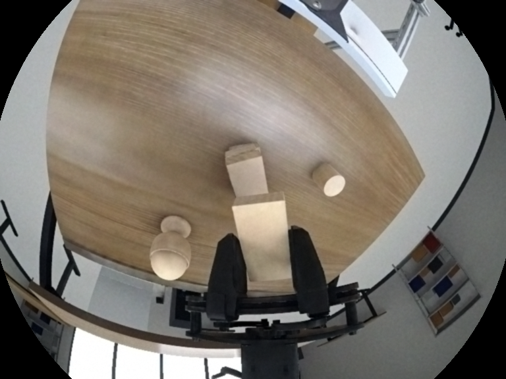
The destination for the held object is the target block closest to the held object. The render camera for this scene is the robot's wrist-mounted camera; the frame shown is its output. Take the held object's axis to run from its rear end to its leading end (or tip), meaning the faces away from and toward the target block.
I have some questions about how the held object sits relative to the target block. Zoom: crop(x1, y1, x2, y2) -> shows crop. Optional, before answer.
crop(110, 150, 300, 340)
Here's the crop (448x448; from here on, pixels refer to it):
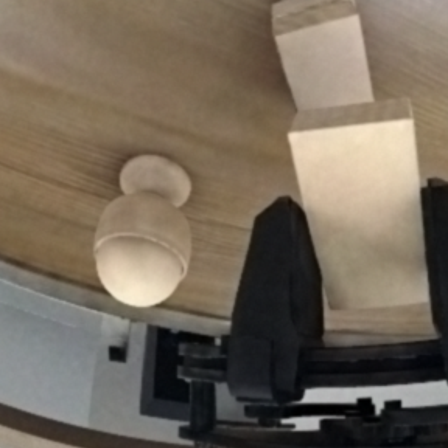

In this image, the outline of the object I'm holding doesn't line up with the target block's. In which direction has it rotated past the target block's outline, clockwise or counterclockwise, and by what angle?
Clockwise, 2°.

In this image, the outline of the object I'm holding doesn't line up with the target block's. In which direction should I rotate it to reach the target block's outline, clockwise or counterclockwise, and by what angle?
Counterclockwise, 2°.

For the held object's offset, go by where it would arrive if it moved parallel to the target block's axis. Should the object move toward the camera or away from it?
toward

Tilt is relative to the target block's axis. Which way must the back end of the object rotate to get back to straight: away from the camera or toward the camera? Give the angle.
Away from the camera, 18°

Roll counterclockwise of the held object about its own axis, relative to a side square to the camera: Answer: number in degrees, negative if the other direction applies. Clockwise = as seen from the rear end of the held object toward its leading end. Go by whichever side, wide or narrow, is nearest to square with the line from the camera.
10

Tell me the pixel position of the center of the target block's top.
[333, 96]

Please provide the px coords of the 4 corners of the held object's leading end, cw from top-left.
[296, 110], [408, 96], [425, 270], [334, 278]

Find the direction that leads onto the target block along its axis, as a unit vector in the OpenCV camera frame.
[-0.16, -0.53, 0.83]

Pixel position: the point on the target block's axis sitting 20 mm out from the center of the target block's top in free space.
[342, 128]

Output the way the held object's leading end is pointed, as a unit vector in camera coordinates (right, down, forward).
[0.09, -0.31, 0.95]

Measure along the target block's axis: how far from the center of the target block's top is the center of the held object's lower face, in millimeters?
49 mm

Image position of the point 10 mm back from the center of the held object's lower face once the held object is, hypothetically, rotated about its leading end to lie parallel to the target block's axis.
[375, 226]

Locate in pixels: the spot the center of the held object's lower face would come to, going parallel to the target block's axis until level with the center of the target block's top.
[339, 105]
